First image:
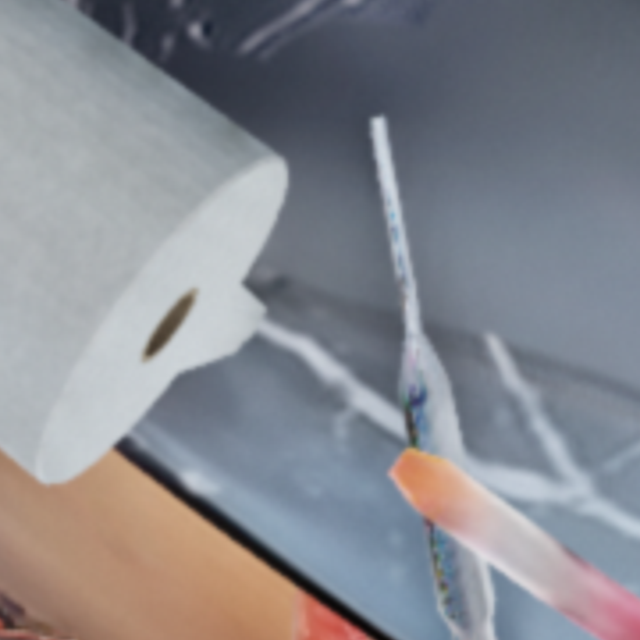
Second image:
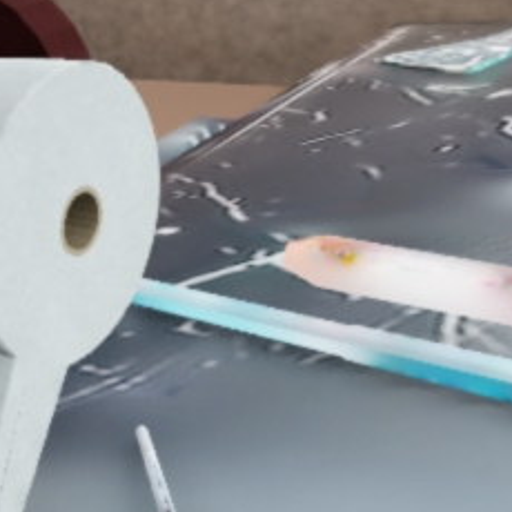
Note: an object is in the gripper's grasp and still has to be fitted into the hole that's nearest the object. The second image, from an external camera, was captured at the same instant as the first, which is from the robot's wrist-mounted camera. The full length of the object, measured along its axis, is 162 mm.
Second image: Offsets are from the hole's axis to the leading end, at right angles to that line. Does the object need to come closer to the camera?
Yes.

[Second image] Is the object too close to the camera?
No.

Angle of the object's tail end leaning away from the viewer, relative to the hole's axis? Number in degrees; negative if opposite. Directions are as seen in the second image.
-1

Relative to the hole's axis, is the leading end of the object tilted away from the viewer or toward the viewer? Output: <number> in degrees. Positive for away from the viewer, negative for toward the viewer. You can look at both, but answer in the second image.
1
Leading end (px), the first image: (398, 460)
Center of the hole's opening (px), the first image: (169, 325)
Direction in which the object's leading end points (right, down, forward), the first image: [-0.80, -0.60, 0.01]
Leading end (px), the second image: (289, 254)
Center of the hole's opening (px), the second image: (81, 221)
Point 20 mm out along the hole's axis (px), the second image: (188, 242)
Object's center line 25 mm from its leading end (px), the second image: (486, 291)
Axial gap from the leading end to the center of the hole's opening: 34.0 mm
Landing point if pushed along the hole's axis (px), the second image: (94, 219)
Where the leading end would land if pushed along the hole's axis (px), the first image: (183, 302)
